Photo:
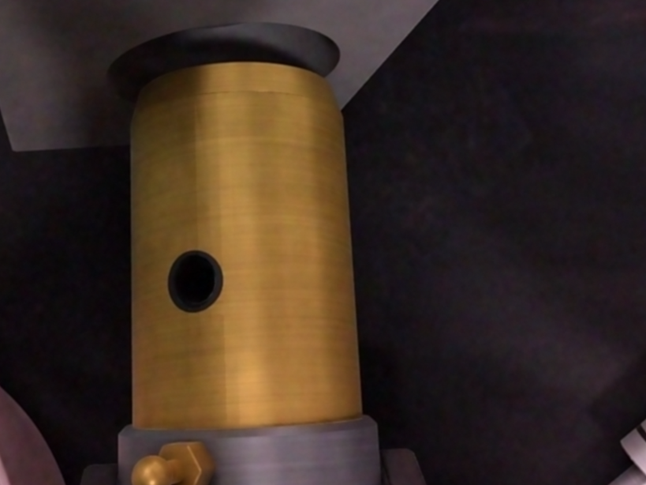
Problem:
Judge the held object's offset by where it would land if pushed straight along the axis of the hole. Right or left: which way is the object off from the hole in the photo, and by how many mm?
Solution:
Right, 2.1 mm
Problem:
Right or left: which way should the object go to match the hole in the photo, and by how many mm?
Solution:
Left, 2.1 mm
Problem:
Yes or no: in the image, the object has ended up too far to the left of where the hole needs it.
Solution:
No
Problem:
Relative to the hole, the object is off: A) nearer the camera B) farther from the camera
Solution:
B
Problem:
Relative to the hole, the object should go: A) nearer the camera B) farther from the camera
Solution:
A
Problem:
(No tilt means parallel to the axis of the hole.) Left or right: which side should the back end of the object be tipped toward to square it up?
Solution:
Right
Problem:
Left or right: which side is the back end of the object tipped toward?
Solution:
Left
